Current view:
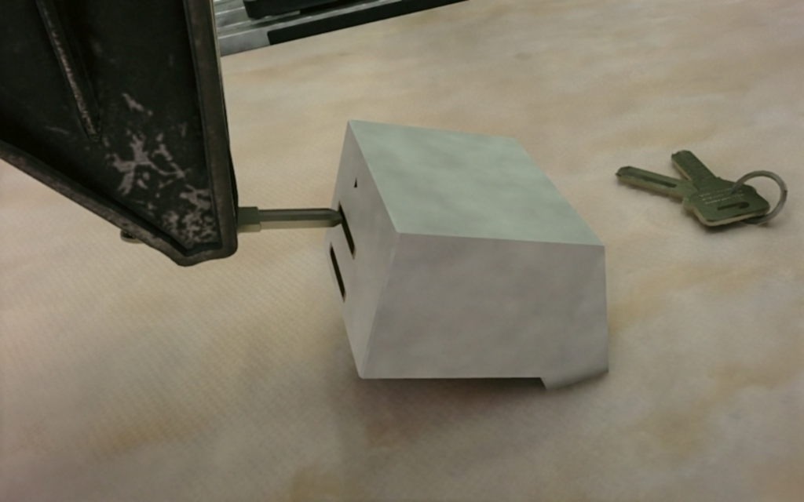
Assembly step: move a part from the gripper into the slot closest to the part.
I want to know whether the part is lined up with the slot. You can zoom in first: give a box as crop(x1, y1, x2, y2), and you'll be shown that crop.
crop(190, 90, 390, 290)
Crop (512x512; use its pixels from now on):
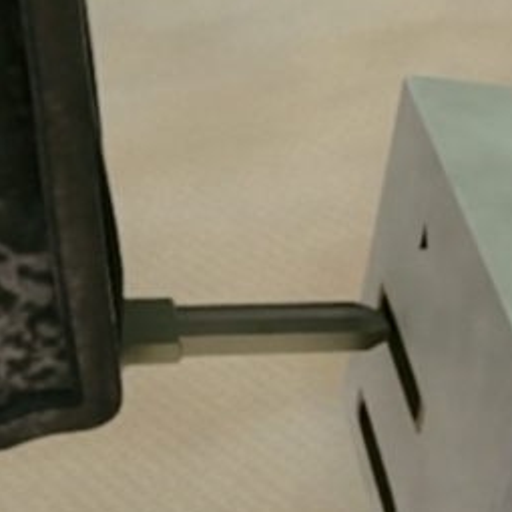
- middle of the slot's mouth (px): (399, 355)
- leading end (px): (386, 324)
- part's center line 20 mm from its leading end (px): (155, 330)
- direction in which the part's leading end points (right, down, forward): [0.96, -0.04, 0.26]
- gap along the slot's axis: 1.0 mm
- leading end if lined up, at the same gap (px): (388, 354)
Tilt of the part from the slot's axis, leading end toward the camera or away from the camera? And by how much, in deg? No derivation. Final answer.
toward, 4°
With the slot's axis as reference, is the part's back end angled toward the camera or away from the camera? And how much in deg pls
away, 4°
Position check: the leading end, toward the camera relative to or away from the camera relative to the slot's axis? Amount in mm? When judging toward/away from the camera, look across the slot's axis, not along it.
away, 1.5 mm
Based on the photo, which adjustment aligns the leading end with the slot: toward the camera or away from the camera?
toward
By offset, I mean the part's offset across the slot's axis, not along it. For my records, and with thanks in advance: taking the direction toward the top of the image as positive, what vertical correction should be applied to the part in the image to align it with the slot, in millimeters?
-2.6 mm
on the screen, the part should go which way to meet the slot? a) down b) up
a
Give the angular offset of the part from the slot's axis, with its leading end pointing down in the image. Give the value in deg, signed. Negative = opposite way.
-5
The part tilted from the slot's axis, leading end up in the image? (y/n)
yes
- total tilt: 6°
